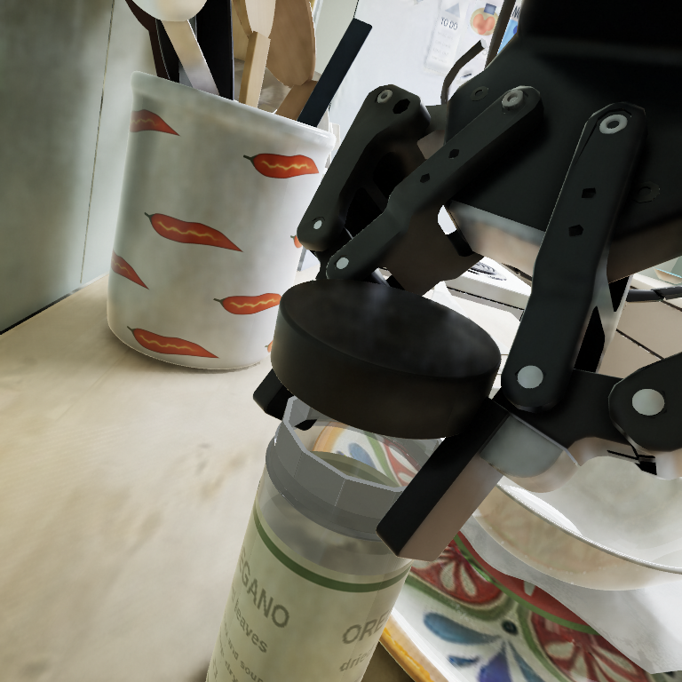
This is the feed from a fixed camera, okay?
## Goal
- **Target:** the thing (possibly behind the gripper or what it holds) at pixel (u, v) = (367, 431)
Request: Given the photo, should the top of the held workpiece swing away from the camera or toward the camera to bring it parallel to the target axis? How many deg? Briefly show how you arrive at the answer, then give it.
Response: If it were straight, the held workpiece would be seen about 67° from end-on
It's seen about 63° from end-on
Its top leans 67 - 63 = 4° toward the camera, so its bottom points away from the camera
=> Away, 4 degrees

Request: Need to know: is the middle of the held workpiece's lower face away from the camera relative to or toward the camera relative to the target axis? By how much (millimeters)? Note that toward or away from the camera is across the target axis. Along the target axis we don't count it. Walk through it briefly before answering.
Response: Bottom at (377, 372), target at (367, 431)
Gap along the axis ≈ 18.4 mm
Pushed straight on, it lands at (353, 437)
Its miss has a component of 10.8 px toward the camera
Scale that way ≈ 2.01 px/mm
Offset = 10.8 / 2.01 = 5.4 mm
=> Toward, 5.4 mm

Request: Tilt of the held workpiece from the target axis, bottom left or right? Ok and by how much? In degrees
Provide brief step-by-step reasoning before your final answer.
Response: Bottom at (377, 372)
10 mm back along its center line: (388, 334)
If it were straight, that would be at (390, 334)
The difference has a component of 2.4 px left
At about 4.44 px/mm, that's 2.4 / 4.44 = 0.5 mm
Its top leans asin(0.5 / 10) = 3° that way, so its bottom points right
=> Right, 3 degrees
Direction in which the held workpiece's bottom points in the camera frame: [-0.22, 0.88, 0.42]
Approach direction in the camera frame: [-0.29, 0.89, 0.35]
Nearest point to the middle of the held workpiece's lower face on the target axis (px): (390, 368)
